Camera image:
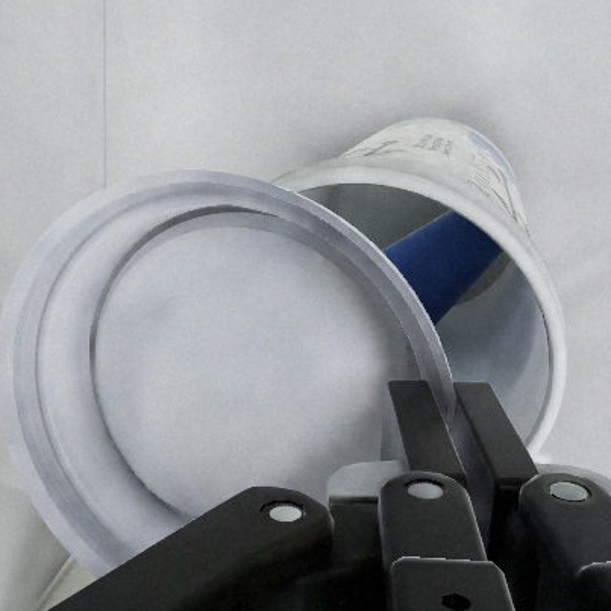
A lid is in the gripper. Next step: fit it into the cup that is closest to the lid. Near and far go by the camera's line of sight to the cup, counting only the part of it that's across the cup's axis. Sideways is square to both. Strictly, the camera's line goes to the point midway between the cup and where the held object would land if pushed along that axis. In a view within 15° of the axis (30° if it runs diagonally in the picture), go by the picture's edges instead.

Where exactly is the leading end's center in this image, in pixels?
(249, 386)
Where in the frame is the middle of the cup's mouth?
(363, 359)
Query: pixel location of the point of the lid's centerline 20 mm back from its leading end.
(209, 422)
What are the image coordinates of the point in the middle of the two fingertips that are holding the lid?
(433, 434)
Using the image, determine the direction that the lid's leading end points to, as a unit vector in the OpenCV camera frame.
[0.34, -0.30, 0.89]
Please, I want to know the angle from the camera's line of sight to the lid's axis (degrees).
30°
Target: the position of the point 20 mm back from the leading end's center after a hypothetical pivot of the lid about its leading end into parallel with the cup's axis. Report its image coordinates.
(218, 435)
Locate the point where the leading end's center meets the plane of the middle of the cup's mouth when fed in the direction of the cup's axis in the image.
(291, 318)
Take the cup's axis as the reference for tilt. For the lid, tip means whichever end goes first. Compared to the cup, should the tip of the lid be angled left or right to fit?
Left.
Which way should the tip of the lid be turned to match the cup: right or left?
Left
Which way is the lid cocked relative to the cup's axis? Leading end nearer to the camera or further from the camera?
further
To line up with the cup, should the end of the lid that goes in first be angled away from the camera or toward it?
toward
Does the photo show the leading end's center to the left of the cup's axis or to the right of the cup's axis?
left
